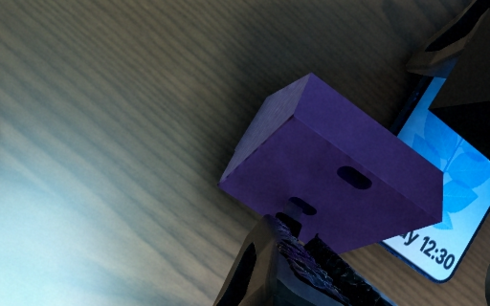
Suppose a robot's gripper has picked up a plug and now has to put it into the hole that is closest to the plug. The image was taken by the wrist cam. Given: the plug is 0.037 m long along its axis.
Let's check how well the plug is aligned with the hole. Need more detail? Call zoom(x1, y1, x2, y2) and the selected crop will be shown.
zoom(240, 170, 340, 270)
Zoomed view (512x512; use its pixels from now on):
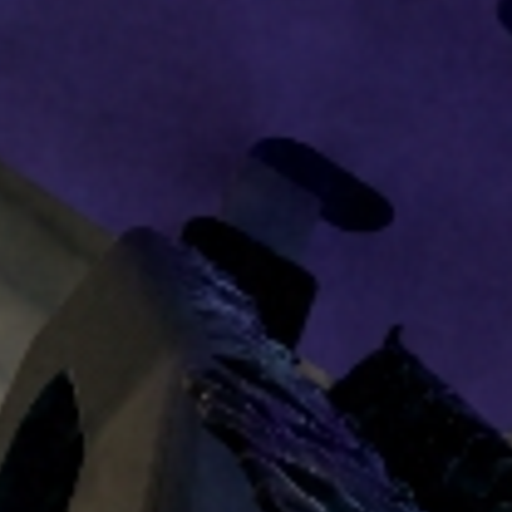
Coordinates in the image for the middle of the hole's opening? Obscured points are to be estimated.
(320, 186)
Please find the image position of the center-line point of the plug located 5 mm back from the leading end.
(259, 234)
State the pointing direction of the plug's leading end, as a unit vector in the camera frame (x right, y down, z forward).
[0.40, -0.79, 0.46]
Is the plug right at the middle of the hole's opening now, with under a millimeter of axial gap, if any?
yes
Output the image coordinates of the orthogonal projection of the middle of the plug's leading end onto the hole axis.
(318, 191)
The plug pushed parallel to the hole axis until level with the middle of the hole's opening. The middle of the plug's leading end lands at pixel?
(283, 174)
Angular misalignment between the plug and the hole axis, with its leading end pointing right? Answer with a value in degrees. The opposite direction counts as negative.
2
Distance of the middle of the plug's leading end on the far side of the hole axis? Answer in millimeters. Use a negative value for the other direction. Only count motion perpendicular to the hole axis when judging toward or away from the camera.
0.3
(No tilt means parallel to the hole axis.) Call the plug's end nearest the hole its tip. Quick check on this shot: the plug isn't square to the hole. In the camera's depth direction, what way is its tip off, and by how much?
Toward the camera, 10°
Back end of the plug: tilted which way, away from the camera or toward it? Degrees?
Away from the camera, 10°
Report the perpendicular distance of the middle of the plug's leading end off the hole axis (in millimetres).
3.1 mm
